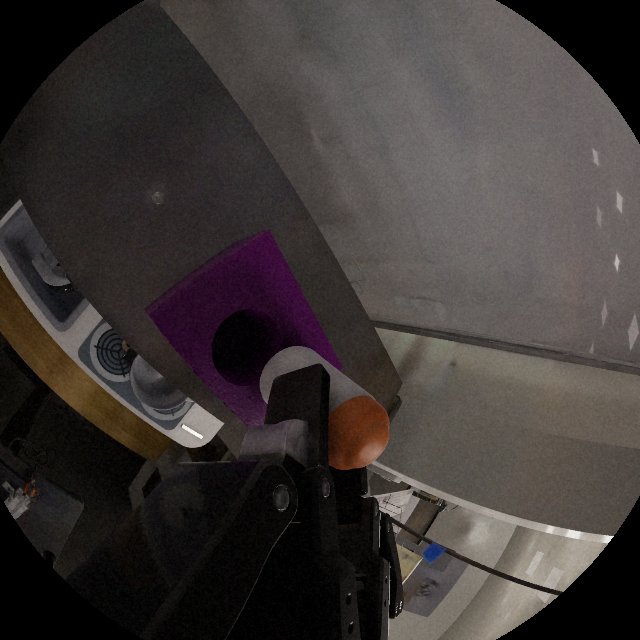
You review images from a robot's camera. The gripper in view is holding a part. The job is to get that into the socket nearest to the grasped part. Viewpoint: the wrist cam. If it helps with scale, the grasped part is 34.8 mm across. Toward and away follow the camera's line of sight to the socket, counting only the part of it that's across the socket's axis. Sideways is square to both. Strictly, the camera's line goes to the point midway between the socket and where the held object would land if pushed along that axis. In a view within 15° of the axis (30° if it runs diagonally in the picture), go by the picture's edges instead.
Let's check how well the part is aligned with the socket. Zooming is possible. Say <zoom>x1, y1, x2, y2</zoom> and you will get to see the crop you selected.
<zoom>130, 210, 430, 510</zoom>
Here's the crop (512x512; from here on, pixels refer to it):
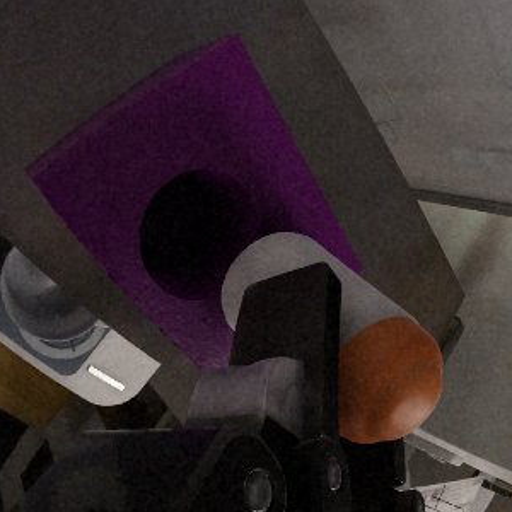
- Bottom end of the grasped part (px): [273, 284]
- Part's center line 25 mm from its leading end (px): [320, 327]
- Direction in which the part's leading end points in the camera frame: [-0.55, -0.26, 0.80]
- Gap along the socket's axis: 0.38 cm
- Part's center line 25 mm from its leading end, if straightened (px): [332, 311]
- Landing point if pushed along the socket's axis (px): [266, 281]

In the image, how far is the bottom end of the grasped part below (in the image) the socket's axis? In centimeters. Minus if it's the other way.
0.41

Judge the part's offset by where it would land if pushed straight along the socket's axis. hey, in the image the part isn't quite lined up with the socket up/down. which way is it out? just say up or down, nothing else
down

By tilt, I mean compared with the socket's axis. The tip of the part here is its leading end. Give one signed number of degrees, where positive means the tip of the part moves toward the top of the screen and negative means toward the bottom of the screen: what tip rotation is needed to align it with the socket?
-12

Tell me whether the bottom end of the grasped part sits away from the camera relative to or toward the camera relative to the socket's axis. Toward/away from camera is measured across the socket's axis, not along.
Away

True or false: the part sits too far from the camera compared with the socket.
True

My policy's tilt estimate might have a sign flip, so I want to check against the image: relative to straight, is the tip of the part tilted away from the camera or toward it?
The tip is tilted away from the camera.

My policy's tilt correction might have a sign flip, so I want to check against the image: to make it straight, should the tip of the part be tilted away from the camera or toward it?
The tip should be tilted toward the camera.
